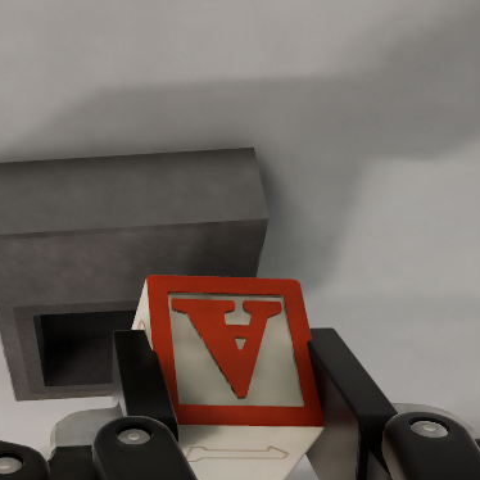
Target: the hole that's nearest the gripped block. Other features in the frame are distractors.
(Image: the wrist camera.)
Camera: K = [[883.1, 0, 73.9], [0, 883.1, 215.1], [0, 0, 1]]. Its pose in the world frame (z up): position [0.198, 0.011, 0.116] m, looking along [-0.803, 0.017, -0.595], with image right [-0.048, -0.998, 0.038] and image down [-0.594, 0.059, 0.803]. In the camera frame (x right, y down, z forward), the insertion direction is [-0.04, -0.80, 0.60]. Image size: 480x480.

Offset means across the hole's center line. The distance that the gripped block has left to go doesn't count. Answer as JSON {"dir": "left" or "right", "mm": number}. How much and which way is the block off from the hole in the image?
{"dir": "right", "mm": 20.7}
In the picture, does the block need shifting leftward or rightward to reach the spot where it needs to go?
It needs shifting leftward.
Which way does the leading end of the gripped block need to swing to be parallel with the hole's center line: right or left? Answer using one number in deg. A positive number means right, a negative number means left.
-1
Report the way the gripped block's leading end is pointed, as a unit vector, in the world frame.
[0.00, -0.01, -1.00]
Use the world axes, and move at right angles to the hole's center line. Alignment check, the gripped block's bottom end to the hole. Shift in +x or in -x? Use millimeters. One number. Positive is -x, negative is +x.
27.6
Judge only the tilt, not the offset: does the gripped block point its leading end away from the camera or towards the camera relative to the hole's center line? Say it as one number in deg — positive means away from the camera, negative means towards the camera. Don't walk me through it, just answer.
0
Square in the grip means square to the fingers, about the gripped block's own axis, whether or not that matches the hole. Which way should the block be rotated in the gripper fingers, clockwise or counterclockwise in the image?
Counterclockwise
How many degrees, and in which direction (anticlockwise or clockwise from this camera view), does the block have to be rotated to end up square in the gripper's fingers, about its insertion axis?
5°, anticlockwise
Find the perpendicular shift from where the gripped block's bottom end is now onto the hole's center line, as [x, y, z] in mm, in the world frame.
[-27.6, 18.6, 0.0]
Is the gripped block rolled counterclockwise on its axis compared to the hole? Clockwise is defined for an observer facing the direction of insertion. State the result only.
no
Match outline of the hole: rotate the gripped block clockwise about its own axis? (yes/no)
no
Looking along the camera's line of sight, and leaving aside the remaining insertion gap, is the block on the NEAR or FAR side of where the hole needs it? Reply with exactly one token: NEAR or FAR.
NEAR
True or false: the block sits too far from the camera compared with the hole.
False
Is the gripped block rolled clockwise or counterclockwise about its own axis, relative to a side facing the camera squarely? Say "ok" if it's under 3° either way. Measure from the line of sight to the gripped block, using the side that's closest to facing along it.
clockwise
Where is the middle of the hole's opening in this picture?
x=114, y=349
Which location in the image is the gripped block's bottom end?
x=207, y=315
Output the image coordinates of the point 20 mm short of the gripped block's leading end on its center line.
x=219, y=407
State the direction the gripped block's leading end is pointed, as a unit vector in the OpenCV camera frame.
[-0.03, -0.81, 0.59]
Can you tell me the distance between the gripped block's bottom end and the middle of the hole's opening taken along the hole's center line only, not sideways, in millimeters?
7.9
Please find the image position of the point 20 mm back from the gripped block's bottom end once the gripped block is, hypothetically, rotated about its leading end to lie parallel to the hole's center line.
x=220, y=406
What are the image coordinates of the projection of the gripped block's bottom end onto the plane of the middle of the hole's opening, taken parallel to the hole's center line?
x=202, y=282
